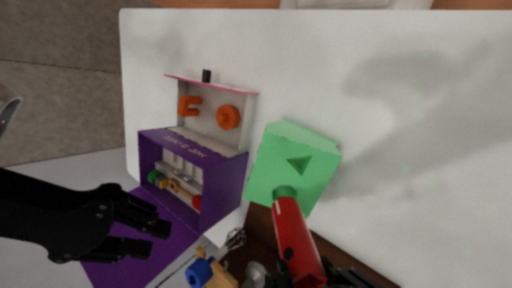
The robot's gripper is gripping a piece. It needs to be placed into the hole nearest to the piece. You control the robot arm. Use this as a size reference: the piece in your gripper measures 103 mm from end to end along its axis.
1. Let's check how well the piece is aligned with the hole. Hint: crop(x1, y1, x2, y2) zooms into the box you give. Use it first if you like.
crop(230, 118, 400, 288)
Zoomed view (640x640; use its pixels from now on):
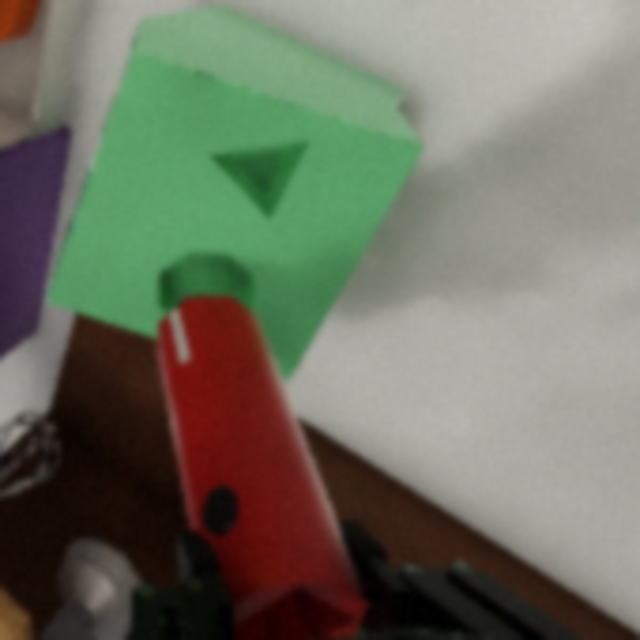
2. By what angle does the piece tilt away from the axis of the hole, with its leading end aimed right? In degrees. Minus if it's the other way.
-10
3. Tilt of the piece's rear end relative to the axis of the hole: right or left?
Right
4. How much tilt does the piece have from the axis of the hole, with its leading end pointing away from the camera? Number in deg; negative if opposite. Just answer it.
-5
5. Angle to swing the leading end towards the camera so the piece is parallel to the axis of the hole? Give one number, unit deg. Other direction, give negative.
-5
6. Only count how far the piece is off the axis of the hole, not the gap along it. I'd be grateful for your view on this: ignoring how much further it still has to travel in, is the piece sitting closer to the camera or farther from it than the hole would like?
closer
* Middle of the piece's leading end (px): (197, 302)
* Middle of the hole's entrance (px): (206, 292)
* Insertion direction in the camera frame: [0.12, -0.39, 0.91]
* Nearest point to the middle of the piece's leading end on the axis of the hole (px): (207, 313)
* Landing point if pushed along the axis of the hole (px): (197, 282)
